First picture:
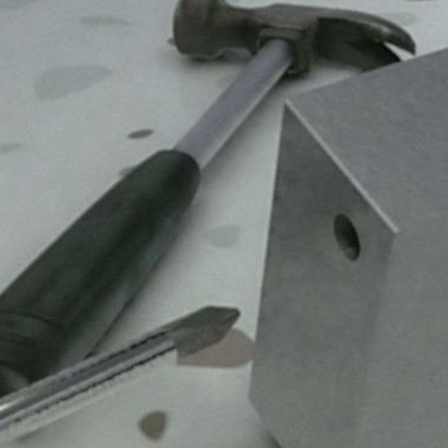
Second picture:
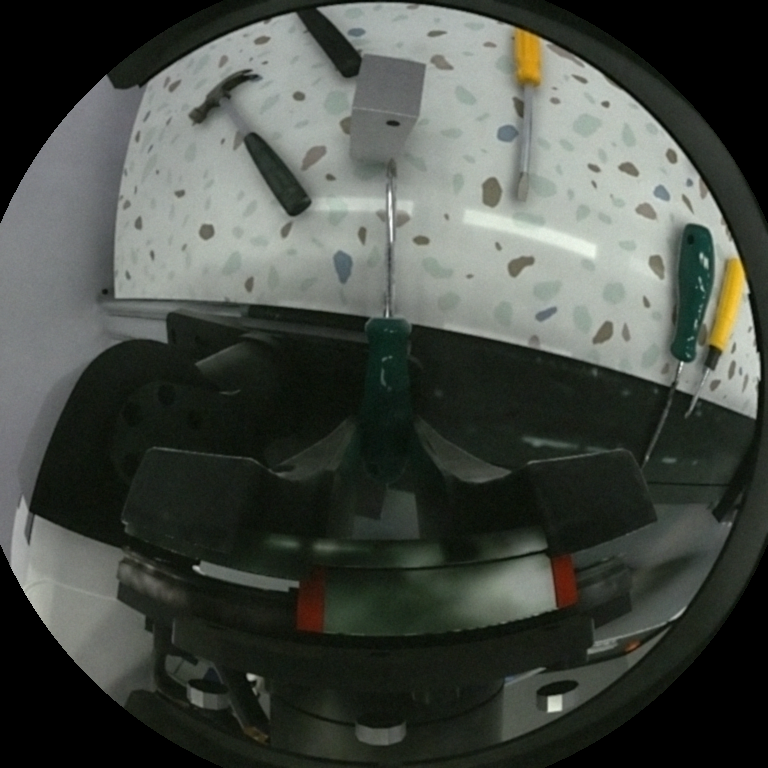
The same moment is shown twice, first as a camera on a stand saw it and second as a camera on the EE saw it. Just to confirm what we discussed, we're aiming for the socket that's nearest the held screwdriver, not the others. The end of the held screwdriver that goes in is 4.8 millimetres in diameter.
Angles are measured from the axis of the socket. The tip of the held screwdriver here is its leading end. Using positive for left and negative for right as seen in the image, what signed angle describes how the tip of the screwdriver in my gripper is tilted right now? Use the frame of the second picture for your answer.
5.9°

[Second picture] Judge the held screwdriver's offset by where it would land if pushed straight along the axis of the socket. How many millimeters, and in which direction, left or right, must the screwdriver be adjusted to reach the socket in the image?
1.8 mm, left

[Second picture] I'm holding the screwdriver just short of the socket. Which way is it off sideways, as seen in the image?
Right.

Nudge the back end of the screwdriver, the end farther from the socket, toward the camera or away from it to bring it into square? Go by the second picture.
Away from it

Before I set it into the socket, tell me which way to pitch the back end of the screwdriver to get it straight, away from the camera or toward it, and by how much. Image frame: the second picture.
Away from the camera by 1.7°

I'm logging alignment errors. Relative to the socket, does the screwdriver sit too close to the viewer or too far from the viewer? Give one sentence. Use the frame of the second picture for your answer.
It sits too far from the viewer.
